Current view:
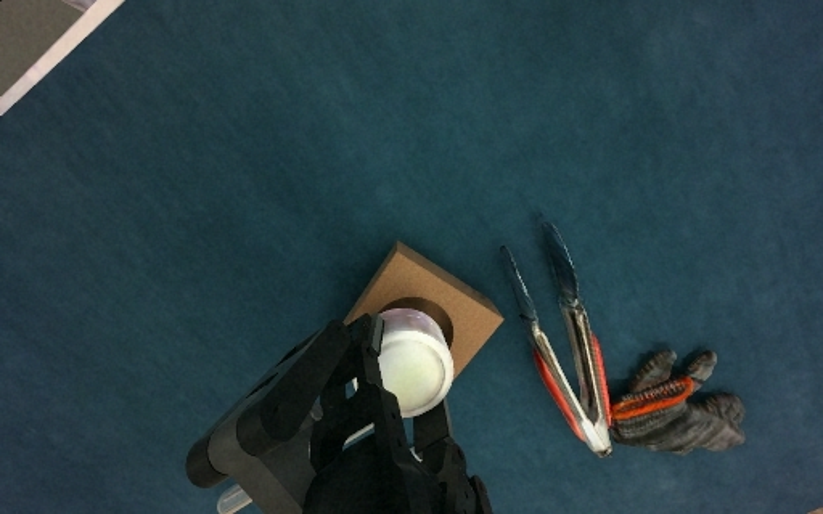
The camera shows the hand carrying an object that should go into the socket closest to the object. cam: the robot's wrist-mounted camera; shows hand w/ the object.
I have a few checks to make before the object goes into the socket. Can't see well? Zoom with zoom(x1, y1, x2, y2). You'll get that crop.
zoom(300, 240, 520, 460)
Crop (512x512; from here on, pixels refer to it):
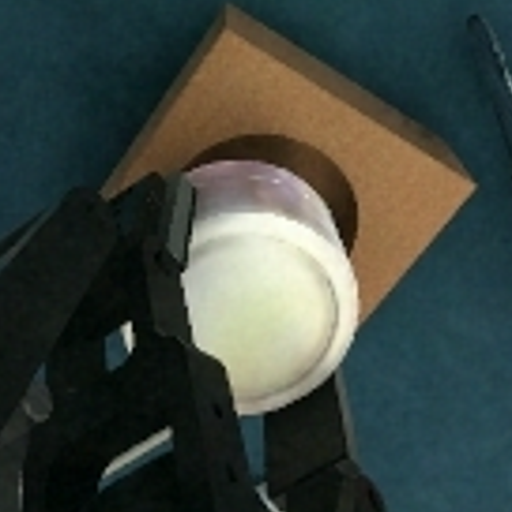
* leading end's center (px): (235, 251)
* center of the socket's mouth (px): (260, 223)
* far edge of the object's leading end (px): (238, 337)
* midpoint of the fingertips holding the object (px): (231, 288)
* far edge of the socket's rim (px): (262, 306)
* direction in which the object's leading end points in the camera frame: [-0.09, -0.23, 0.97]
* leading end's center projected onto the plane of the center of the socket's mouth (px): (235, 231)
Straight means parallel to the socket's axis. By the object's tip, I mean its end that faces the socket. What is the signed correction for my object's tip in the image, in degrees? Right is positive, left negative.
3°
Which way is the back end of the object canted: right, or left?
It's canted right.
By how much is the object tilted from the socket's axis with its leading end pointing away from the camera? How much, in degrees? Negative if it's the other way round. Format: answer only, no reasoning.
2
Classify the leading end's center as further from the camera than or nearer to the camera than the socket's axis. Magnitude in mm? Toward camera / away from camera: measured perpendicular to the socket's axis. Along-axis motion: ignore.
further, 2.7 mm
